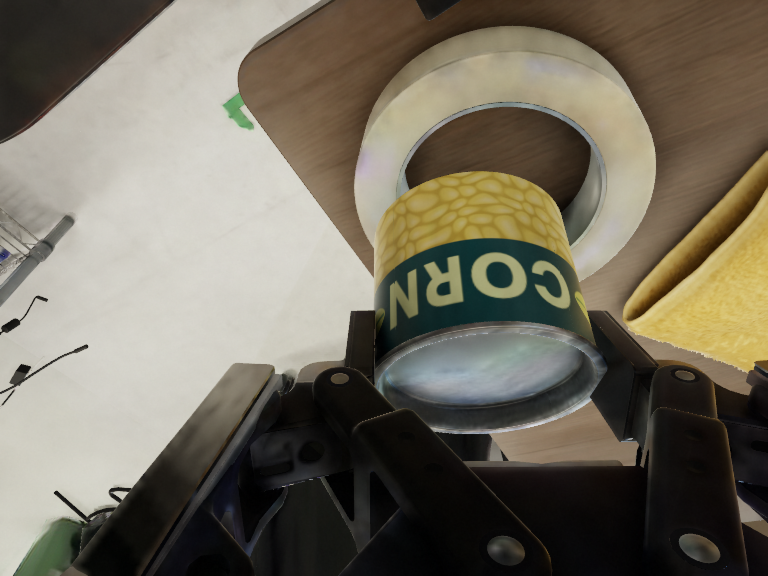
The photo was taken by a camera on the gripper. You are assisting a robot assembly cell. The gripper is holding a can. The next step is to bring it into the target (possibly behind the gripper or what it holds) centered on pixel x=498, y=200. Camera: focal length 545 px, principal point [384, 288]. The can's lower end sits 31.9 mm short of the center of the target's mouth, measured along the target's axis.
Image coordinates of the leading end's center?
[466, 240]
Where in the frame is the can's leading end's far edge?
[470, 294]
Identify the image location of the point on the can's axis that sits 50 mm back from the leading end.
[482, 370]
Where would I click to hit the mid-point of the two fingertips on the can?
[473, 330]
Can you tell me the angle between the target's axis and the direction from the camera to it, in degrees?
34°
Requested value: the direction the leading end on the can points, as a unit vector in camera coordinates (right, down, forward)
[0.00, -0.80, 0.59]
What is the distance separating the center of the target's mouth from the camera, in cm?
21.9 cm
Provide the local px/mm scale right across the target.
2.6
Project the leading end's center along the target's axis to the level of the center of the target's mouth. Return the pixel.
[466, 190]
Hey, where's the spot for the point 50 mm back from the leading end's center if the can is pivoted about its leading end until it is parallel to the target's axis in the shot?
[468, 351]
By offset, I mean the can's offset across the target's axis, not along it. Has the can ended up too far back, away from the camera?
No
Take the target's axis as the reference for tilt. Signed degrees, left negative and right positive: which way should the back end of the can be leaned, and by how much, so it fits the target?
-4°
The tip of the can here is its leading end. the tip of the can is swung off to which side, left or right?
left
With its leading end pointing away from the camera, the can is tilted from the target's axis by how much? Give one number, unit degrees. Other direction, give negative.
-12
